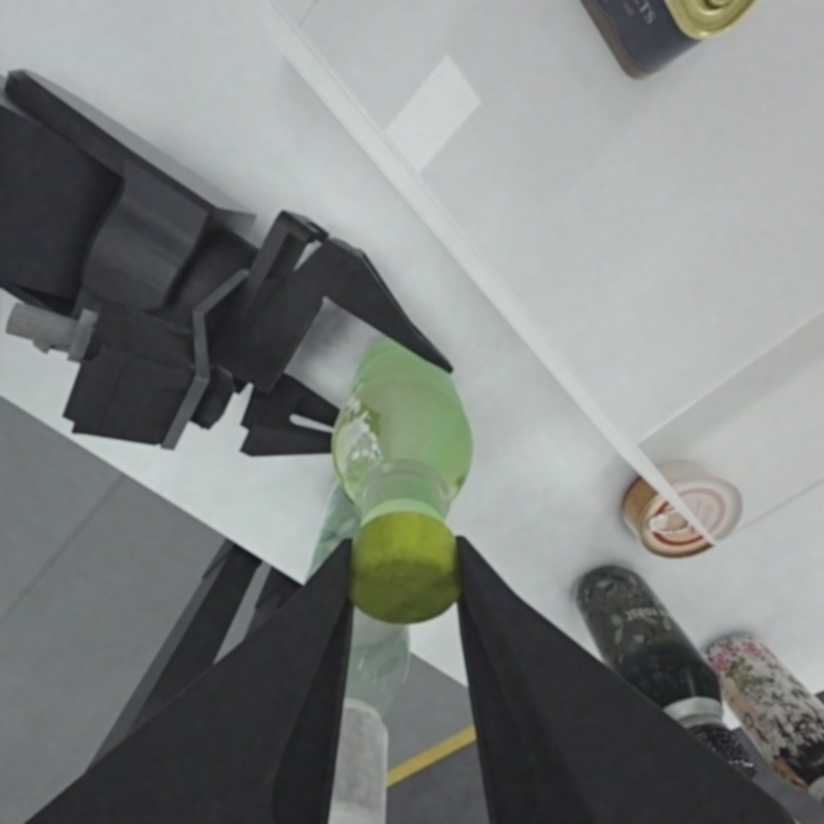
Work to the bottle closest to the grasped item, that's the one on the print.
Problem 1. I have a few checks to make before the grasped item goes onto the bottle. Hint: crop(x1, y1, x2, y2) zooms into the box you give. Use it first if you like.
crop(320, 450, 490, 620)
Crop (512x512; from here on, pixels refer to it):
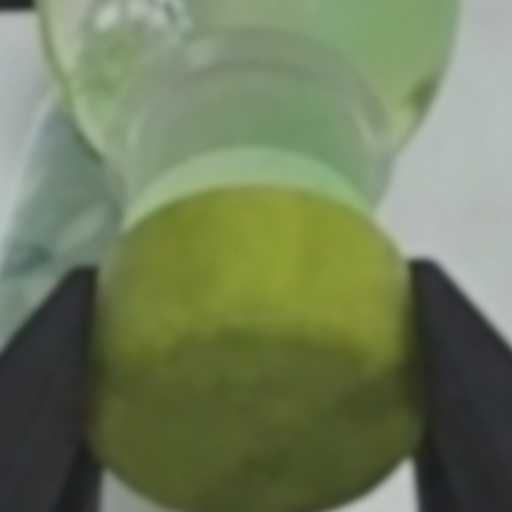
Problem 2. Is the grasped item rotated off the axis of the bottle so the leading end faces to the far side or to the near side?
near side
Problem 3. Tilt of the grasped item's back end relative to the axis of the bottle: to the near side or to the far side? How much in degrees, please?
far side, 6 degrees
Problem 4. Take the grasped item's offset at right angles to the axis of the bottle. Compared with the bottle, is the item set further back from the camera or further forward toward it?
Further back
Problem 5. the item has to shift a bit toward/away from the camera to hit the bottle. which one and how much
toward, 1.7 mm
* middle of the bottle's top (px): (250, 254)
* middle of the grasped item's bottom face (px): (254, 300)
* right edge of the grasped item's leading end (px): (412, 298)
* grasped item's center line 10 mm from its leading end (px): (254, 393)
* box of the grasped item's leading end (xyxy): [96, 184, 411, 401]
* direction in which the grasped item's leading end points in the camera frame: [-0.02, -0.49, 0.87]
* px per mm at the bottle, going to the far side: 8.0
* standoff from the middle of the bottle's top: 0.0043 m
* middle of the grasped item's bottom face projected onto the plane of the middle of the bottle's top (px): (254, 268)
